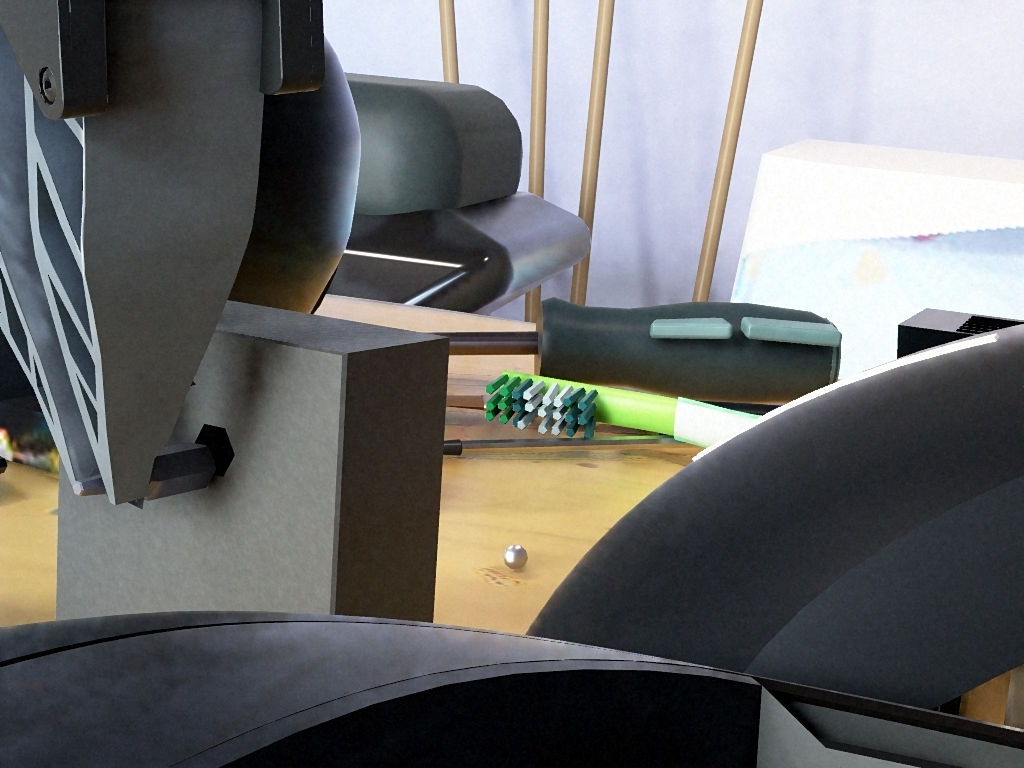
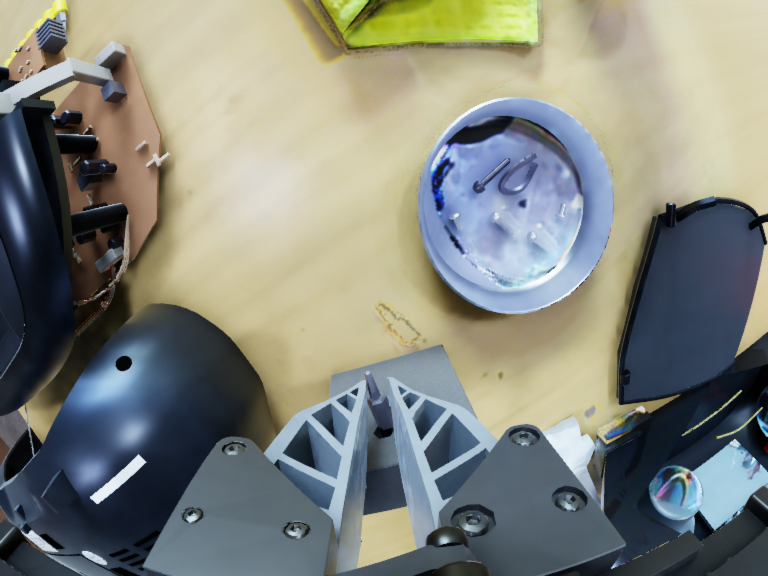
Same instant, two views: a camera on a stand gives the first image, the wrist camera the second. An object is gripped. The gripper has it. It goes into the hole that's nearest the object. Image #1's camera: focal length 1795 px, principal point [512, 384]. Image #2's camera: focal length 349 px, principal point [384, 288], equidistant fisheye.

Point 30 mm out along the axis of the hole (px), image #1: [58, 482]
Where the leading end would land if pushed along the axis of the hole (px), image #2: [388, 425]
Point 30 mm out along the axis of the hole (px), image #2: [358, 364]

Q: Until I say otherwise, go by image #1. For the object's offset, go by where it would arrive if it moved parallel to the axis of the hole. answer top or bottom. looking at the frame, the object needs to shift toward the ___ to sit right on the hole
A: top

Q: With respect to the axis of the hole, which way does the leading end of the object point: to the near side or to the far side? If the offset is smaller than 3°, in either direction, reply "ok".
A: ok

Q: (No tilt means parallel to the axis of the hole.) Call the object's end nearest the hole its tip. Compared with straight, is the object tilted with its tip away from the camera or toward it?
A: It's tilted with its tip away from the camera.
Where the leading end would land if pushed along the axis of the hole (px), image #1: [204, 463]

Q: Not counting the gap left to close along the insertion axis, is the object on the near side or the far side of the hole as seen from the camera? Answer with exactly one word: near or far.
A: far

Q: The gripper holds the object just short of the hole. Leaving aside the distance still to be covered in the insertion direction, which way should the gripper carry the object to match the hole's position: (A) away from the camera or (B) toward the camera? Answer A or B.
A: B
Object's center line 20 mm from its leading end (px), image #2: [370, 383]
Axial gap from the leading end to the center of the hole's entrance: 0.7 mm
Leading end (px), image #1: [201, 464]
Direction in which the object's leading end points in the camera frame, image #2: [0.30, 0.89, 0.33]
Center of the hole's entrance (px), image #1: [213, 450]

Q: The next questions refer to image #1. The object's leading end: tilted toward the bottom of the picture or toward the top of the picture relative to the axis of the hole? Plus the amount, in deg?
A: 0°
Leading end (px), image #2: [387, 424]
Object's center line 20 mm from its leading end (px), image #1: [103, 484]
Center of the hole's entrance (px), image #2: [384, 430]

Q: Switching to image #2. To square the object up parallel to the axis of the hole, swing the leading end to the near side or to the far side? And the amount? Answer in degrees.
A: 0°
